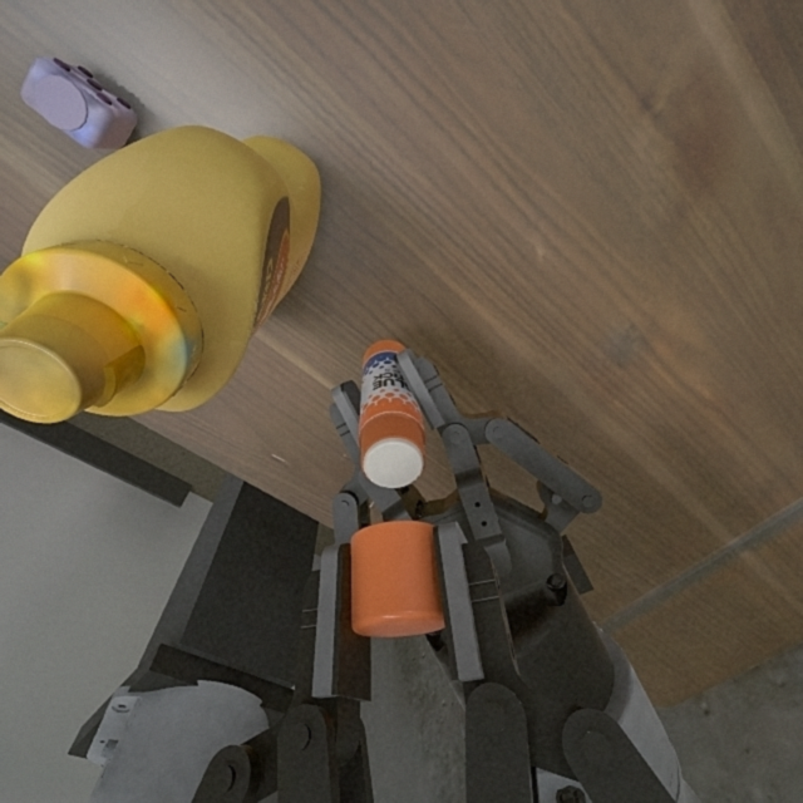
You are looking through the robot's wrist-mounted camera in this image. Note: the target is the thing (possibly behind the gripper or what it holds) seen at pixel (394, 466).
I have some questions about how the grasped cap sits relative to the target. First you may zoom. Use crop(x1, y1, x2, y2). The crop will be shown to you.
crop(290, 390, 570, 670)
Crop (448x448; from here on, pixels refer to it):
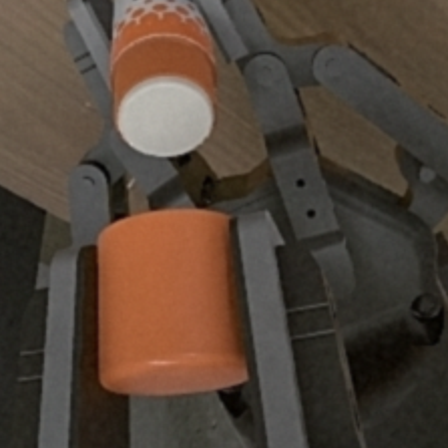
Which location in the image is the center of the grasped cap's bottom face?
(170, 236)
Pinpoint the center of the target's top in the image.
(167, 122)
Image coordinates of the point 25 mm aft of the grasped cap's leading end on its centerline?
(181, 384)
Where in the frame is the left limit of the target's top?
(118, 126)
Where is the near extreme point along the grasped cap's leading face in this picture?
(168, 208)
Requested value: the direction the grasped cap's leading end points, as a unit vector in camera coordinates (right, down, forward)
[-0.08, -0.79, 0.60]
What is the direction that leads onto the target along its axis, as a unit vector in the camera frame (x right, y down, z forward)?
[-0.06, -0.49, 0.87]
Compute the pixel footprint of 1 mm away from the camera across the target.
3.4
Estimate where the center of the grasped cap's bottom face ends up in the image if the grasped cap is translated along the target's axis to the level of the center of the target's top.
(162, 120)
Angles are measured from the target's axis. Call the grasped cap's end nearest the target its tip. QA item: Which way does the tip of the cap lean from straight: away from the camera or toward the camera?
The tip leans 23.2° toward the camera.
